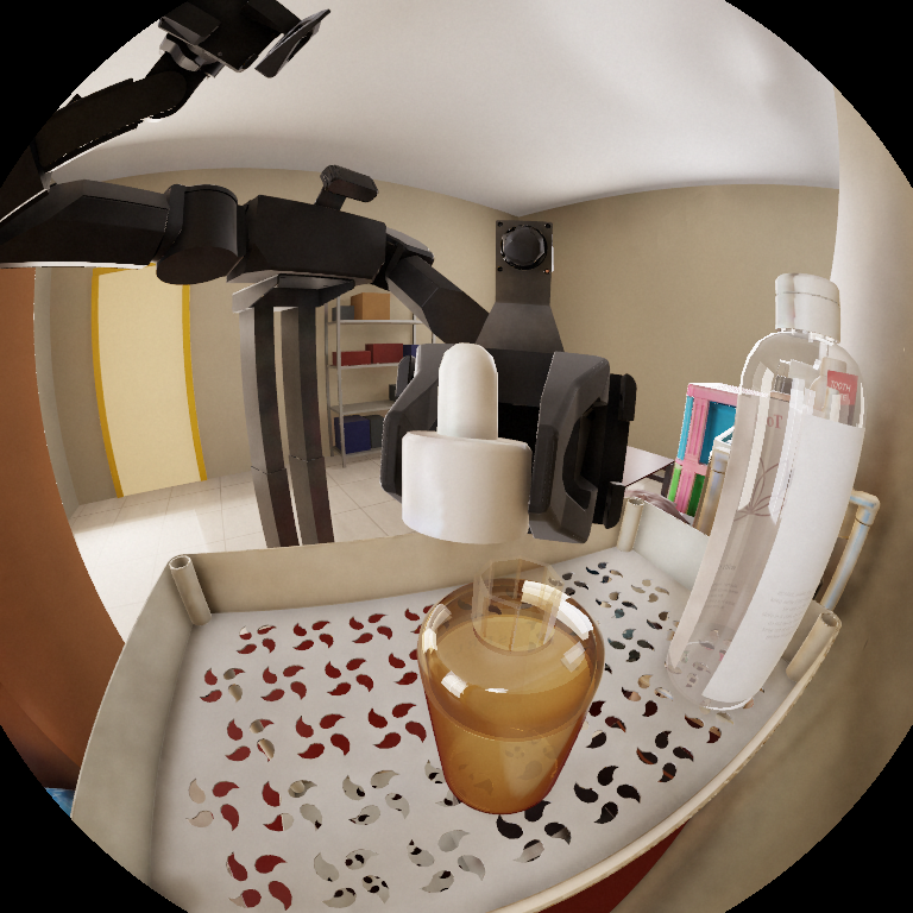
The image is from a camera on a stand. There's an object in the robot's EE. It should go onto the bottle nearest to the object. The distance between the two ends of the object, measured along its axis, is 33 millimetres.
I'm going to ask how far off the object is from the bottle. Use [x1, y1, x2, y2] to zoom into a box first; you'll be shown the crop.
[300, 320, 750, 770]
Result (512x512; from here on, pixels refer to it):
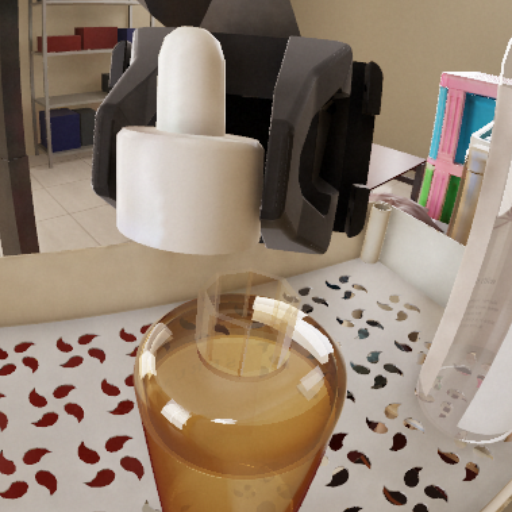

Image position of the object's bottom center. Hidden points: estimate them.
[188, 229]

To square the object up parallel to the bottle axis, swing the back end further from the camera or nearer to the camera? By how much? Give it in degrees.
12° nearer

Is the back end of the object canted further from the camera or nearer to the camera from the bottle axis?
Further

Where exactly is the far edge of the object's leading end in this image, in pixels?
[194, 211]

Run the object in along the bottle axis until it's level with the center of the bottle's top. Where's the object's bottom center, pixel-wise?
[185, 299]

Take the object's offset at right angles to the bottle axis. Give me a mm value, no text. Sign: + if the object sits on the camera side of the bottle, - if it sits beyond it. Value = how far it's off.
3.1

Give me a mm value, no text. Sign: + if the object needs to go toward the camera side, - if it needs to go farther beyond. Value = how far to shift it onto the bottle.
-3.1

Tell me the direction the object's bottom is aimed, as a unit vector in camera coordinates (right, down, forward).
[-0.10, 0.99, 0.12]

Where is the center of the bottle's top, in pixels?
[249, 295]

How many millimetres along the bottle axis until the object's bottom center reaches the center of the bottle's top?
15.3 mm

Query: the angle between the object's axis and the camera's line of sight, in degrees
73

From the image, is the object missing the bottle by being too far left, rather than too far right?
Yes

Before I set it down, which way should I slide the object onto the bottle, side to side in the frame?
Right

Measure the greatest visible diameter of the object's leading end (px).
144

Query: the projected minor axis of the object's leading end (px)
42

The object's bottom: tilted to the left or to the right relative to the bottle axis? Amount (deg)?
3° left

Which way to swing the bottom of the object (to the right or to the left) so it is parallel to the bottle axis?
Right

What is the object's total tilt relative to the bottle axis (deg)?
12
